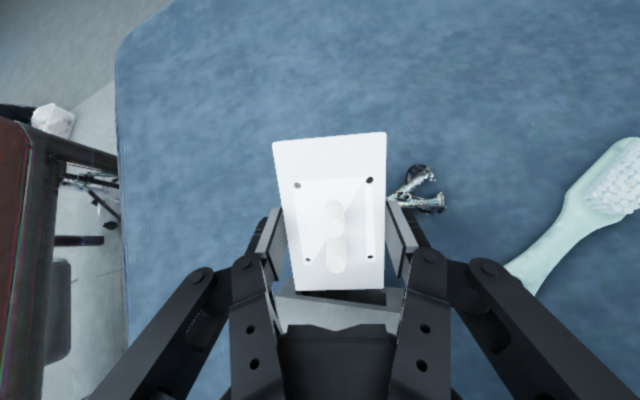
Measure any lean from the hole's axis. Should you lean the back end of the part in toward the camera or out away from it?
away
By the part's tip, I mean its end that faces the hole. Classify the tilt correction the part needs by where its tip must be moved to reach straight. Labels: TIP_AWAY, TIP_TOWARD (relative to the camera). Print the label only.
TIP_TOWARD
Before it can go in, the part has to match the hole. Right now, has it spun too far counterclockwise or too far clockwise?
counterclockwise
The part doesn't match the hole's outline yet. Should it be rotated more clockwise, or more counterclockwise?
It should be rotated more clockwise.
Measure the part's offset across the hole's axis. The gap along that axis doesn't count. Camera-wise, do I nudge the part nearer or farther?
nearer
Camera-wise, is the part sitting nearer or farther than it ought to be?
farther
